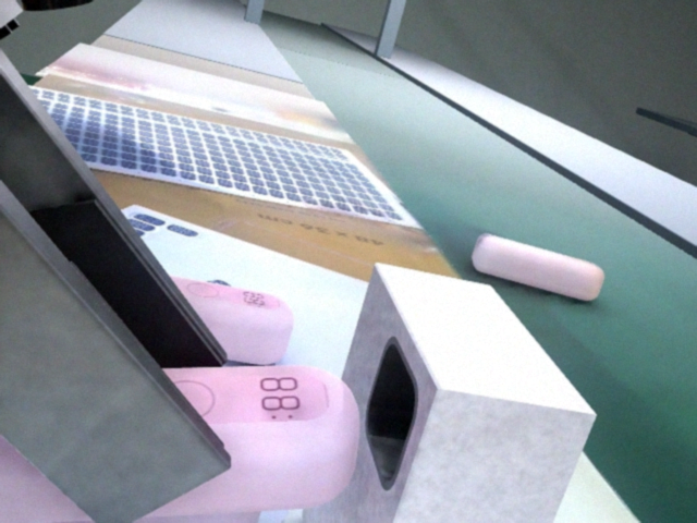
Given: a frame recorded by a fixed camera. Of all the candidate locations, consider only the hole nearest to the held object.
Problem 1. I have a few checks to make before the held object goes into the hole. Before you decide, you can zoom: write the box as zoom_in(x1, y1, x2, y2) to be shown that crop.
zoom_in(170, 253, 440, 523)
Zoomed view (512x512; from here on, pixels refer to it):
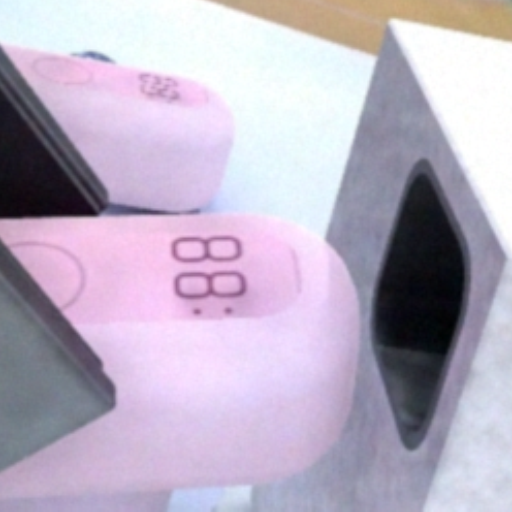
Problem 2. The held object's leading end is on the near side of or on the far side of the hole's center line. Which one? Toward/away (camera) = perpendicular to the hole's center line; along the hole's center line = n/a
far side
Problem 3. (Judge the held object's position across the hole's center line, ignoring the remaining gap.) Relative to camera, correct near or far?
Near
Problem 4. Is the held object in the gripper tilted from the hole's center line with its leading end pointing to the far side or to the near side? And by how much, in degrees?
near side, 6°
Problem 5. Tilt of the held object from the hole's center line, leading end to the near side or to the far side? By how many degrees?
near side, 6°
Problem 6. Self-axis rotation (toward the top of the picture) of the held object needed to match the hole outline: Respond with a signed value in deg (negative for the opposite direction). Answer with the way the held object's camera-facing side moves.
13
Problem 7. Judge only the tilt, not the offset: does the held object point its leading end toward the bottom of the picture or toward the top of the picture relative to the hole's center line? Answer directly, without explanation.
up
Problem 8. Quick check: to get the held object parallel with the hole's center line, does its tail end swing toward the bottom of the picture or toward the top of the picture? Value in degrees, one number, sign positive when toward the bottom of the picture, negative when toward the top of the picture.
-11
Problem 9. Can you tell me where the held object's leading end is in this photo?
(354, 340)
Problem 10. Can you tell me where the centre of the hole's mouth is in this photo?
(416, 298)
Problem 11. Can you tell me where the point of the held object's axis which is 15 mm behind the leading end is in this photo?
(233, 345)
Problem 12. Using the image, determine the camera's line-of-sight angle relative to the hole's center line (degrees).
72°
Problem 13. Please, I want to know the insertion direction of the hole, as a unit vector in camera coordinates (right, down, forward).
[0.95, 0.19, 0.23]
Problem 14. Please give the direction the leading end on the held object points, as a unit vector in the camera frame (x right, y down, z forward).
[0.99, -0.01, 0.16]
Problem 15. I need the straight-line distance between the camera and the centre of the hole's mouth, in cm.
19.5 cm
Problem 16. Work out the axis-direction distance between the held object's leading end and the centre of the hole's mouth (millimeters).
6 mm
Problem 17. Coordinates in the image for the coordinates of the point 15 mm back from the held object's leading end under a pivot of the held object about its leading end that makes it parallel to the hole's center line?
(237, 323)
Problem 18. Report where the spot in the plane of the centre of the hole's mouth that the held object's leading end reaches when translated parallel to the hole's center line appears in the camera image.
(398, 347)
